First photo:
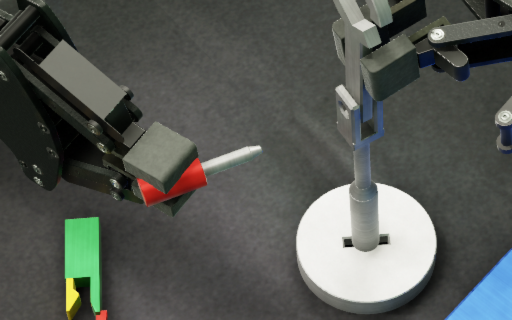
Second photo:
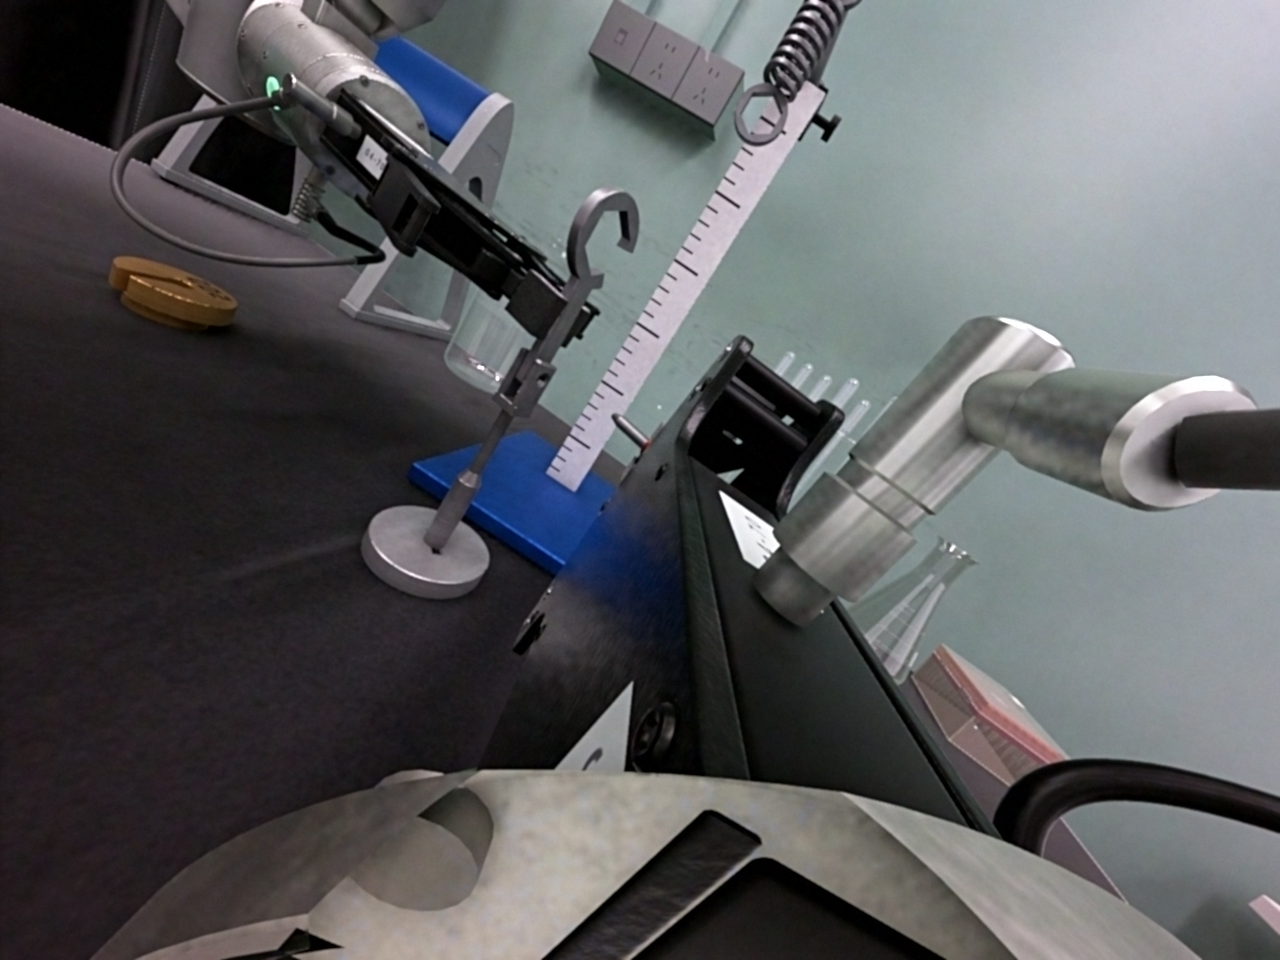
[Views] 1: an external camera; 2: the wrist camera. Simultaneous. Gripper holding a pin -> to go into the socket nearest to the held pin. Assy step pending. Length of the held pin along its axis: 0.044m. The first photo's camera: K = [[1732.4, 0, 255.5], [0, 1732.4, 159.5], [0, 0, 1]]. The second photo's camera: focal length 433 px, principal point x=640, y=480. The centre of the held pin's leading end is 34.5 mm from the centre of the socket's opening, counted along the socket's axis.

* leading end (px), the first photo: x=261, y=148
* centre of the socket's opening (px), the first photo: x=343, y=109
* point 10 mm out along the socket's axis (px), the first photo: x=319, y=122
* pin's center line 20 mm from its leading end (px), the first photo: x=206, y=168
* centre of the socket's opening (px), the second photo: x=542, y=380
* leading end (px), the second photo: x=613, y=415
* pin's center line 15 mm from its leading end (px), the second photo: x=637, y=437
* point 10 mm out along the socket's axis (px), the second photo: x=558, y=393
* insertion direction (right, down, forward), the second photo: [-0.73, -0.62, 0.29]
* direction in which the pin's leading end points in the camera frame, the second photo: [-0.65, -0.63, 0.42]
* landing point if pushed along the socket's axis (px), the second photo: x=554, y=367
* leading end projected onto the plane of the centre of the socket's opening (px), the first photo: x=347, y=104
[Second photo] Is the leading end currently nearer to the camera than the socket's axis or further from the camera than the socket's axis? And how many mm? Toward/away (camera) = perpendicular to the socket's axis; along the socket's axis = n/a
1.5 mm further
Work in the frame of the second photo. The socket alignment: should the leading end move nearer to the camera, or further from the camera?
nearer
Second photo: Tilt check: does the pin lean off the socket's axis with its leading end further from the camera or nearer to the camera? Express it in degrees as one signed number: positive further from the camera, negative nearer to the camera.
8.4
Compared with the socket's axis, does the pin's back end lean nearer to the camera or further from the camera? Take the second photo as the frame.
nearer
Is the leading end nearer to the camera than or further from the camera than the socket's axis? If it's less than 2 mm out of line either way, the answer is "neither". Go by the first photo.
nearer
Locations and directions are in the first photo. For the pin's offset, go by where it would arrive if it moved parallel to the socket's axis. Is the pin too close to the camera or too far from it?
Too close
